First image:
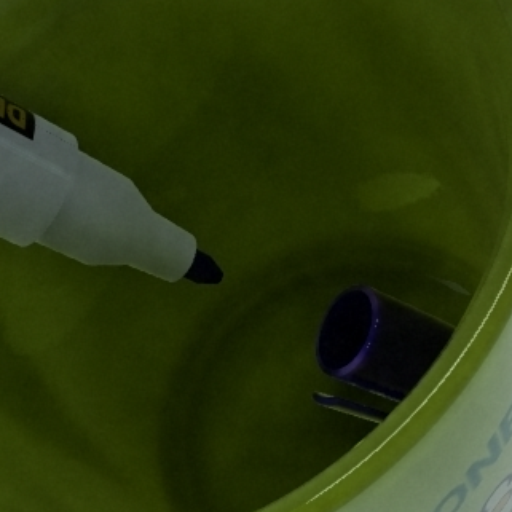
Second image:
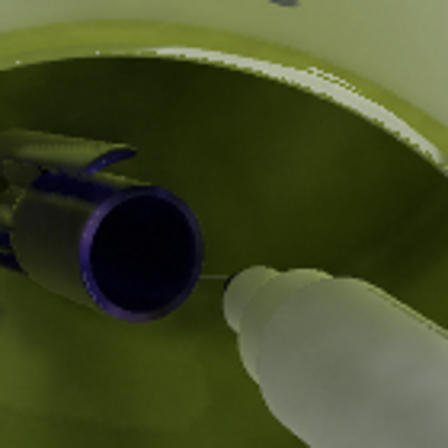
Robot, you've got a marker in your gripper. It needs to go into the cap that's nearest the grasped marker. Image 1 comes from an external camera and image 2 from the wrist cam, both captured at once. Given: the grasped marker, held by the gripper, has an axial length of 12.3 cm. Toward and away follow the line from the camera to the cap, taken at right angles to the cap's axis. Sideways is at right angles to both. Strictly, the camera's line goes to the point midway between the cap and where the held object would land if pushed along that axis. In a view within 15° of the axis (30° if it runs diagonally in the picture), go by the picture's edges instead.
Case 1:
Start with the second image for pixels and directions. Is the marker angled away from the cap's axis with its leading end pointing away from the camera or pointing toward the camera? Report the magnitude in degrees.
5° away
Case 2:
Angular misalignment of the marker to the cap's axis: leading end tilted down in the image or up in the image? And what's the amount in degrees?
7° up
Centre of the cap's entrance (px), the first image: (344, 329)
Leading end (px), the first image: (221, 278)
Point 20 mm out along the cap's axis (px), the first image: (238, 285)
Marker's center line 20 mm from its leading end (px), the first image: (103, 219)
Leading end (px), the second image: (232, 283)
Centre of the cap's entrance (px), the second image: (143, 254)
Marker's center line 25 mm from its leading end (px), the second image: (320, 348)
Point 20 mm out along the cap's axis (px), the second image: (221, 279)
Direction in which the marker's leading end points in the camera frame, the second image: [-0.26, -0.05, 0.96]
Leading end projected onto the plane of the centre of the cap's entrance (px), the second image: (142, 254)
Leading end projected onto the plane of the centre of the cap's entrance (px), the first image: (345, 330)
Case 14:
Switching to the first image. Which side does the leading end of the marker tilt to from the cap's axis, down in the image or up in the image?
Down
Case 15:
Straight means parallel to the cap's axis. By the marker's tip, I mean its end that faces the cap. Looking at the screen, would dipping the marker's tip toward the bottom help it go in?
No
